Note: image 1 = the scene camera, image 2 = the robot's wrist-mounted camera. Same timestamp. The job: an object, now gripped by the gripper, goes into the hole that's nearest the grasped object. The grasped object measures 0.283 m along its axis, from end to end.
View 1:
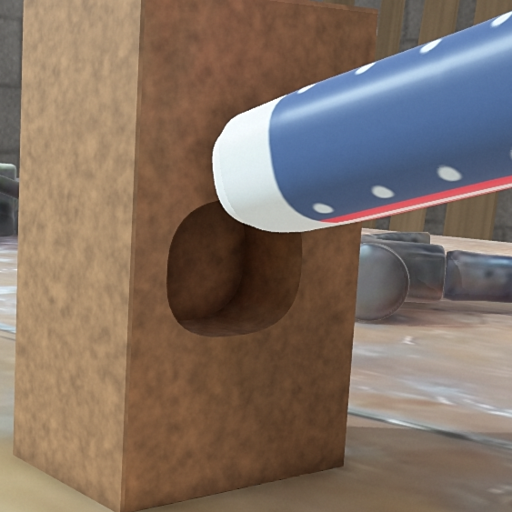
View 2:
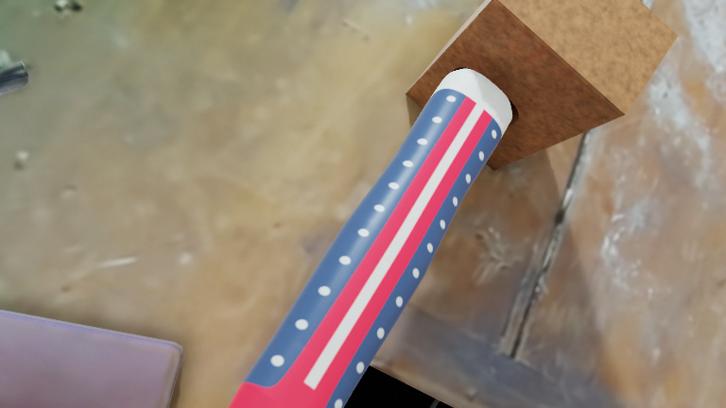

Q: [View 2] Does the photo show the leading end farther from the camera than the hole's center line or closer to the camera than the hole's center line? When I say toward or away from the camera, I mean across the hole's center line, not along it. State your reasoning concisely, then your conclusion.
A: View 2: leading end at (480,93), hole at (482,98)
View 1: leading end at (262,177), hole at (237,267)
Let g be the gap along the axis, d the offset away from view 2's camera, and s the offset to the right in view 2
s ≈ -1.6 mm
In view 2 it looks -1.0 mm out along the axis: 0.86 g + 0.51 d = -1.0
In view 1 it looks -17.0 mm across the axis (down is positive): 0.94 d - 0.33 s = -17.0
Solving: g = 9.9 mm, d = -18.6 mm
Answer: Closer

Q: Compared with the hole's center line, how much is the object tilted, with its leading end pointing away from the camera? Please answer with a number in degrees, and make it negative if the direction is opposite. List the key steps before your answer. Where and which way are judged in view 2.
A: If it were straight, the object would be seen about 59° from end-on
It's seen about 44° from end-on
Its rear end leans 59 - 44 = 15° closer to the camera, so its leading end points farther from the camera
Answer: 15

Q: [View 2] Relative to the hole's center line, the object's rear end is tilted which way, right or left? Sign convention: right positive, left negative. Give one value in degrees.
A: 4
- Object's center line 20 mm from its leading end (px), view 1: (349,151)
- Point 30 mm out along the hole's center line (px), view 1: (358,290)
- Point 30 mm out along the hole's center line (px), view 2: (443,148)
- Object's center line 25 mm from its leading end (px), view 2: (454,134)
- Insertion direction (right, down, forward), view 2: [0.60, -0.76, 0.25]
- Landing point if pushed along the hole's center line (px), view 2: (494,76)
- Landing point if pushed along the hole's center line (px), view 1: (225,174)
